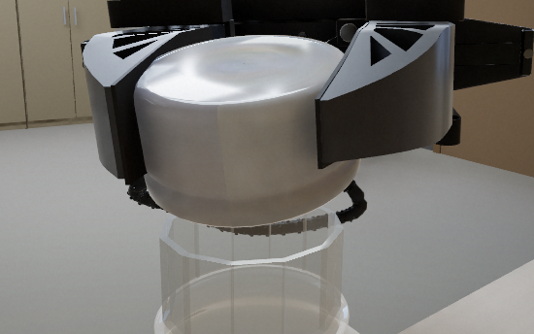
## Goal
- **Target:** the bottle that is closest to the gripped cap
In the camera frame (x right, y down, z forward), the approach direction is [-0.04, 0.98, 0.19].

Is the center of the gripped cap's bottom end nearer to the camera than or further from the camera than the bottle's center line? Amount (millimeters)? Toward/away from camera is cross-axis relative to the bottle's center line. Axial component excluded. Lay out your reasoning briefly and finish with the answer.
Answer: Bottom at (256, 163), bottle at (254, 223)
Gap along the axis ≈ 11.8 mm
Pushed straight on, it lands at (256, 219)
Its miss has a component of 3.6 px further from the camera
Scale that way ≈ 1.89 px/mm
Offset = 3.6 / 1.89 = 1.9 mm
Answer: Further, 1.9 mm

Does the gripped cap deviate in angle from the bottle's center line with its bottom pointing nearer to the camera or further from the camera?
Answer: Further

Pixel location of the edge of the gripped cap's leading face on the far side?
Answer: (254, 118)

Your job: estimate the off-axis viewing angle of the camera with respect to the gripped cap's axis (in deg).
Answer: 60°

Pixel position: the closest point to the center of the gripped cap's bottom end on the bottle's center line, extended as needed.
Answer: (254, 165)

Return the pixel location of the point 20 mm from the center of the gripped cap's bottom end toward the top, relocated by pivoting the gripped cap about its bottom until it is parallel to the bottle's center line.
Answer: (257, 61)

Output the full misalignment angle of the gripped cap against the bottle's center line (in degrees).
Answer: 17°
